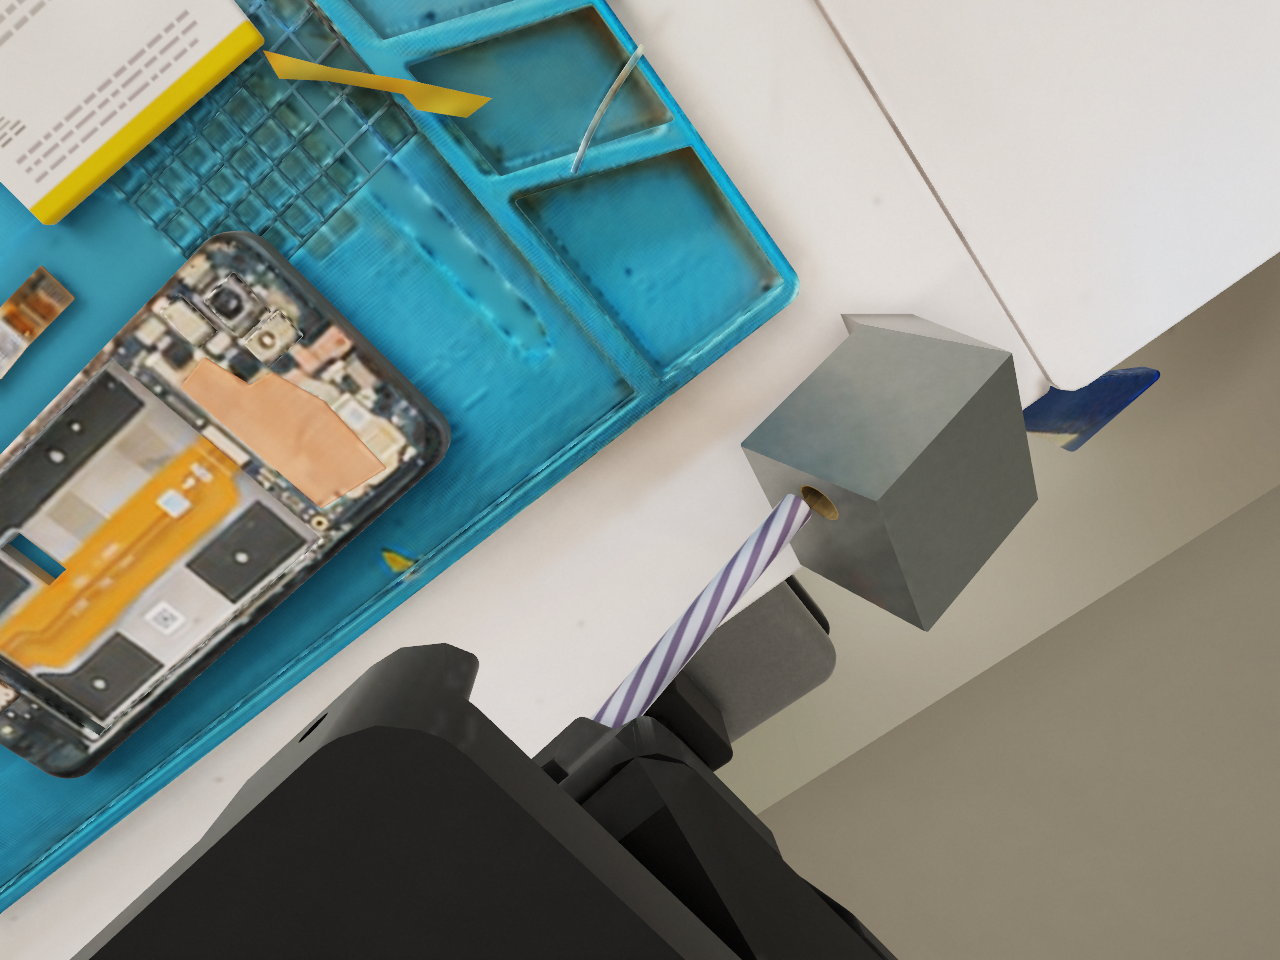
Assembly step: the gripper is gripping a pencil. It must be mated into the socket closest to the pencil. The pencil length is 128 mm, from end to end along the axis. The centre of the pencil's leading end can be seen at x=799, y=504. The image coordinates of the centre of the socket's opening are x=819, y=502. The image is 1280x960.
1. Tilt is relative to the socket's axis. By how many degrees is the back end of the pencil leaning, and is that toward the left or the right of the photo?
2°, toward the right.
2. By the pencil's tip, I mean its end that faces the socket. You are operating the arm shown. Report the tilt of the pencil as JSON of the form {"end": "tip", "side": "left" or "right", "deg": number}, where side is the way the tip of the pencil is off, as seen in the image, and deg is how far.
{"end": "tip", "side": "left", "deg": 2}
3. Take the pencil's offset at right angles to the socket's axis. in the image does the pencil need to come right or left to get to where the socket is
right
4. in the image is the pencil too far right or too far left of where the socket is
too far left
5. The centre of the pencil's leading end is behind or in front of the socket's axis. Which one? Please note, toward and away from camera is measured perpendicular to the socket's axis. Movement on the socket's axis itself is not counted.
Behind
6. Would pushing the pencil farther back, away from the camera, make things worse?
Yes
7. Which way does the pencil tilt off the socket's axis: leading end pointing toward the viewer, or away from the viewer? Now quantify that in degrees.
3 degrees away
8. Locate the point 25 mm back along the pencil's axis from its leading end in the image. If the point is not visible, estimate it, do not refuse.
x=730, y=584
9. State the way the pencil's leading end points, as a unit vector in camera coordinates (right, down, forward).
[0.66, -0.68, 0.31]
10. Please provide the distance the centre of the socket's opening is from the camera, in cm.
17.3 cm
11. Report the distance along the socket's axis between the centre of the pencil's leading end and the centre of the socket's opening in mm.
2.2 mm
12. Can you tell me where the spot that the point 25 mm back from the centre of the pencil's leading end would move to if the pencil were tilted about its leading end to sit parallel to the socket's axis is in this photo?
x=725, y=582
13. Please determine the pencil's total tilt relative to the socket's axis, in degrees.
4
